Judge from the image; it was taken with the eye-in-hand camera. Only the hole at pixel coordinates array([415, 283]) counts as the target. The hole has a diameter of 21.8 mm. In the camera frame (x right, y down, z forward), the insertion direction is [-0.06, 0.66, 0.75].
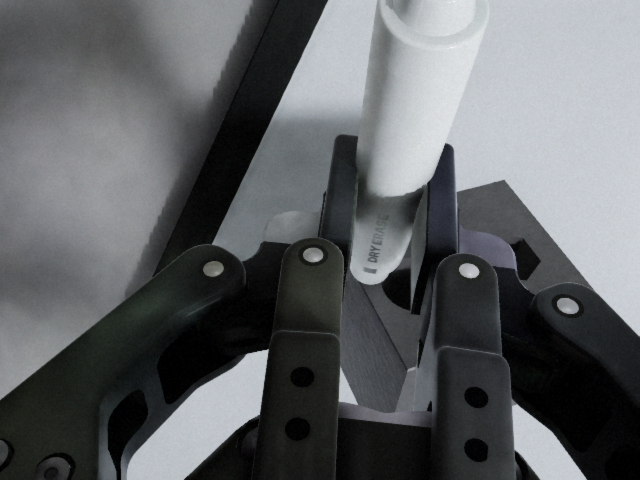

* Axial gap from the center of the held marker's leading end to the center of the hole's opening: 2.2 mm
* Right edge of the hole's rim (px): (448, 291)
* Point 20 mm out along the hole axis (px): (426, 242)
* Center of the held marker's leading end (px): (369, 266)
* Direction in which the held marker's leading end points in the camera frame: [-0.02, 0.41, 0.91]
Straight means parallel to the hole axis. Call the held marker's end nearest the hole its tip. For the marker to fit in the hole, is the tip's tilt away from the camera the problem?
Yes
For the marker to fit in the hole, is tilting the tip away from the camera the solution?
No
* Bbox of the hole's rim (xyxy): [381, 257, 448, 311]
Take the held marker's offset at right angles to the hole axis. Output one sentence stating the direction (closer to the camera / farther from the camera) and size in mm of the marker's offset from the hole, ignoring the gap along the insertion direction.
The marker is 1.0 mm farther from the camera.
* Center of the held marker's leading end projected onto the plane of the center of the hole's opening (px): (369, 270)
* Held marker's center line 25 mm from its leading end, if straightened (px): (379, 212)
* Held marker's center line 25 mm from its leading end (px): (377, 234)
